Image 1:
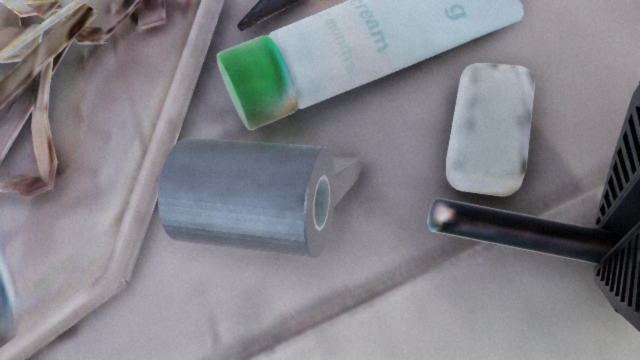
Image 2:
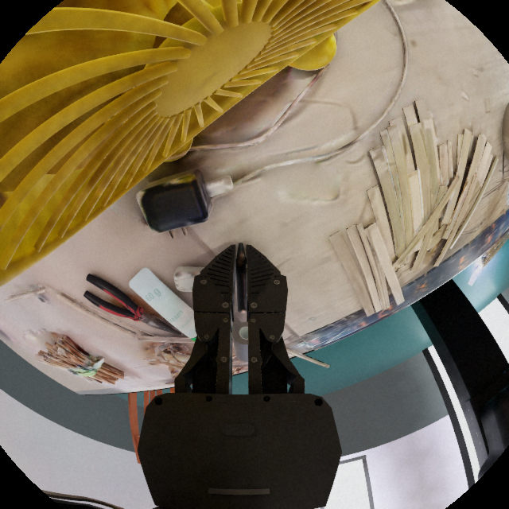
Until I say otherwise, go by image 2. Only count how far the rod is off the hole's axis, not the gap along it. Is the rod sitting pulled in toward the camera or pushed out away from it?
Pushed out away from the camera, 9 mm.
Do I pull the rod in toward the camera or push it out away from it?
Pull it in toward the camera, 9 mm.
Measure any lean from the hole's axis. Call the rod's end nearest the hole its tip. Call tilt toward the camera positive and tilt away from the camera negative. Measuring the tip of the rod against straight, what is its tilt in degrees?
+11.0°
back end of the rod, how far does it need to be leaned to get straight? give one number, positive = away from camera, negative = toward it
-11.0°
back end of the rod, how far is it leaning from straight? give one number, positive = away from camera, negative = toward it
+11.0°
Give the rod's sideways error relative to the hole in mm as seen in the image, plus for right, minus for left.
-3 mm
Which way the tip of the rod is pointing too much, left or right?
It points too much to the left.
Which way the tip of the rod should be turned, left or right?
It should be turned to the right.
